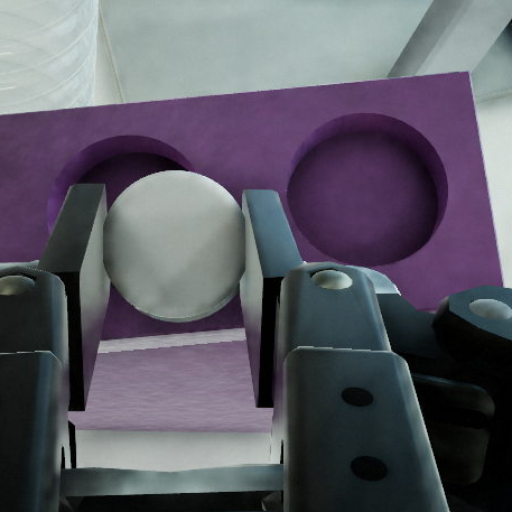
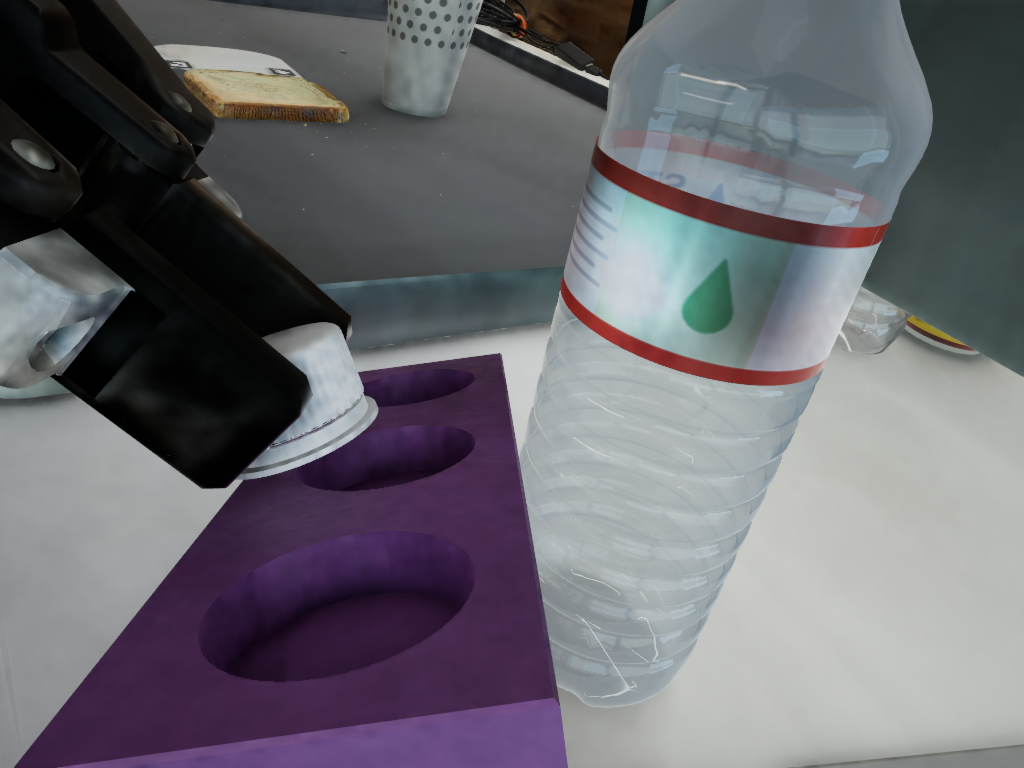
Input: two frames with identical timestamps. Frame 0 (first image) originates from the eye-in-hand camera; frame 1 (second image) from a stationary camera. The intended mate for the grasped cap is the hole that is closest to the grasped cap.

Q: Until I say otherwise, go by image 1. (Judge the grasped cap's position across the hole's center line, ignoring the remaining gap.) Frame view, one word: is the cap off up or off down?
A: down
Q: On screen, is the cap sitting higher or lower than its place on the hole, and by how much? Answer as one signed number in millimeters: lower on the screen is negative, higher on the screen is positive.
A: -11 mm
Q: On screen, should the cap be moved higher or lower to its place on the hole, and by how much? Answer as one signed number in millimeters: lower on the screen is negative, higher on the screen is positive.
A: +11 mm
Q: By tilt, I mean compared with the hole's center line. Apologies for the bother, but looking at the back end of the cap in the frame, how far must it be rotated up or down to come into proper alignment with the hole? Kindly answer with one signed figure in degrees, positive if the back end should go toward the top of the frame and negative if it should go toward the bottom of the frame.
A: +9°
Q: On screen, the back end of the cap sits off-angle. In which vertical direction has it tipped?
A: Down
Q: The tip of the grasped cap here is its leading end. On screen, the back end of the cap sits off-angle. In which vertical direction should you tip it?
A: Up
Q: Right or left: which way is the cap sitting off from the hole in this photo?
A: right
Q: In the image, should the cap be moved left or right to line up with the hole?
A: Left
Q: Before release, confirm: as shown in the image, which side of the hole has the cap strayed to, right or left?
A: Right
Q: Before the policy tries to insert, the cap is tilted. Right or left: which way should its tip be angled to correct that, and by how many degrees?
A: Right, 5 degrees
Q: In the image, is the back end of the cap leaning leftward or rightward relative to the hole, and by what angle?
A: Rightward, 5°
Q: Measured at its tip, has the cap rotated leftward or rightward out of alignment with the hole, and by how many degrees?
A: Leftward, 5°
